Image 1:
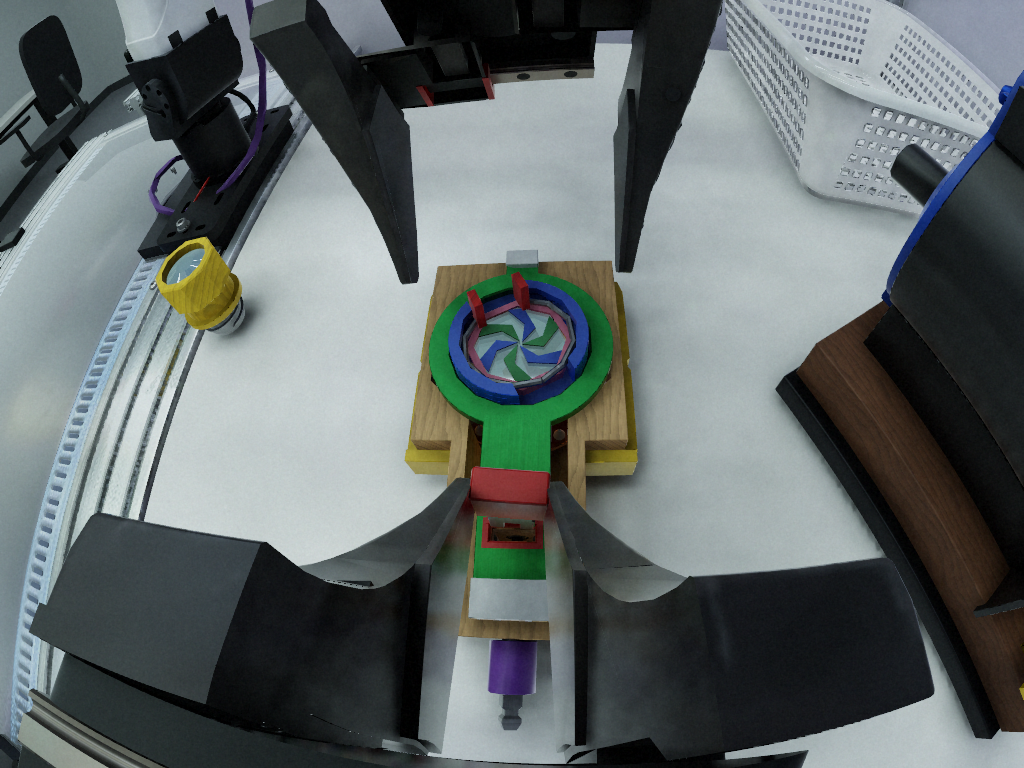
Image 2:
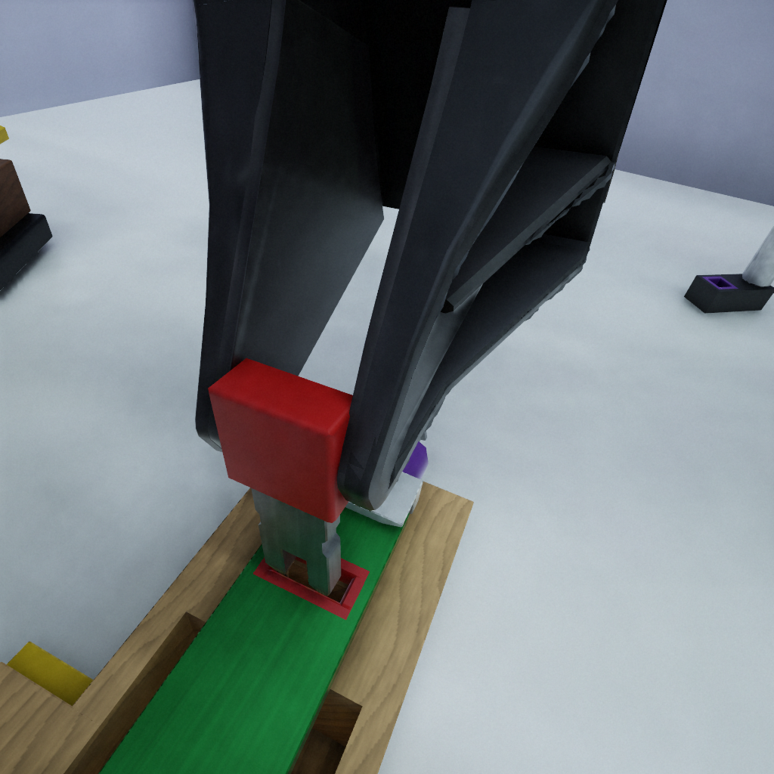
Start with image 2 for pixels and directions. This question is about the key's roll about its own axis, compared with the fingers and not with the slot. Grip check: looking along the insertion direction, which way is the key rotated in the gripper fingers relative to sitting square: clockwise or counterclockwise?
Clockwise
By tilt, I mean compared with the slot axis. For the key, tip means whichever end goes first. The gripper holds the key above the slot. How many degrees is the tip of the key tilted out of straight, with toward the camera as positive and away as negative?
+4°
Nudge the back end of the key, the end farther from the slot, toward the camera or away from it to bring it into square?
Toward the camera
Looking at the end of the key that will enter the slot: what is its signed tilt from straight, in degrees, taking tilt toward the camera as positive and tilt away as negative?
4°
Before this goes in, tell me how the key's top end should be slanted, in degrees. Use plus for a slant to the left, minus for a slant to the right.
-3°
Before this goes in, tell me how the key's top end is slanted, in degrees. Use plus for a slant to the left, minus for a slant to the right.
+3°
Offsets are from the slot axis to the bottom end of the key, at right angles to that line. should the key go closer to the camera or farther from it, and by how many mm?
farther from the camera, 2.6 mm
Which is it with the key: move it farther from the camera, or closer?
Move it farther from the camera, 2.6 mm.
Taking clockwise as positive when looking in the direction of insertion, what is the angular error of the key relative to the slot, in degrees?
3°
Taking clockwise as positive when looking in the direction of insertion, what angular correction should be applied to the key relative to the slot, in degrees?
-3°
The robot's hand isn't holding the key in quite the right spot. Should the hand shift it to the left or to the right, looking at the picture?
It should shift it to the right.
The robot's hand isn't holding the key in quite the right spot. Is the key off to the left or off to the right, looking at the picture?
It's off to the left.
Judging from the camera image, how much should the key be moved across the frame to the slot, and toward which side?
1.8 mm toward the right
